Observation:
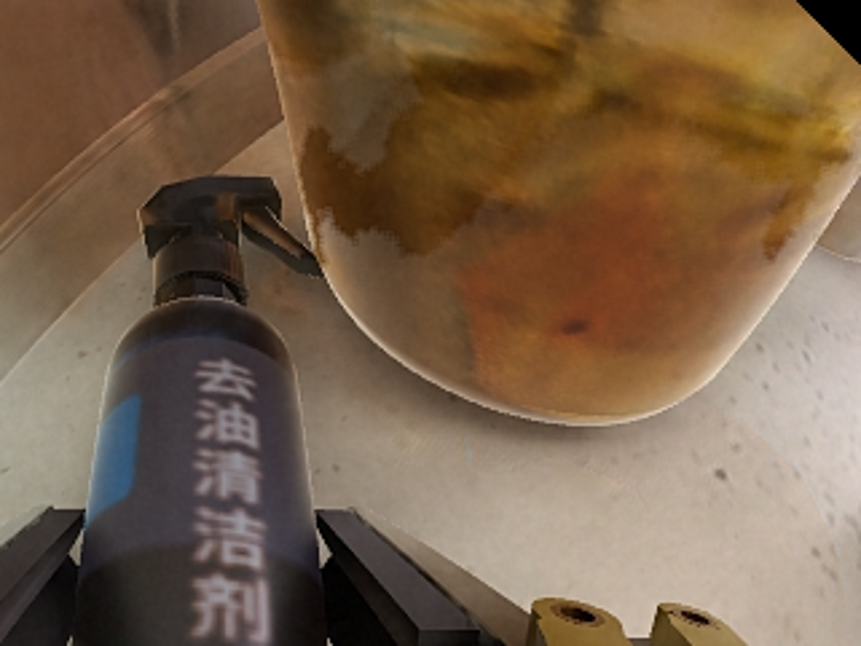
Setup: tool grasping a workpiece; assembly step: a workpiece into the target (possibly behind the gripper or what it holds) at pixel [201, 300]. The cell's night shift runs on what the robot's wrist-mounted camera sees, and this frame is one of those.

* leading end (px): (202, 305)
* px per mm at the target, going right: 3.2
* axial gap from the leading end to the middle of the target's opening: 0.5 cm
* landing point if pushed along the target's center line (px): (201, 292)
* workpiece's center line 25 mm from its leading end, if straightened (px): (206, 371)
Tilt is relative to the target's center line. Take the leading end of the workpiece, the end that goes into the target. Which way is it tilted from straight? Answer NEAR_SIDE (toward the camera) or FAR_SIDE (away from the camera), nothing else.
FAR_SIDE
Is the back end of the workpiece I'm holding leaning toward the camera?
Yes.
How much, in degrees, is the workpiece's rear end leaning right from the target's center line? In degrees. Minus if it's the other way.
-3
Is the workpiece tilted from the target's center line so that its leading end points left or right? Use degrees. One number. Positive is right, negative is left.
3
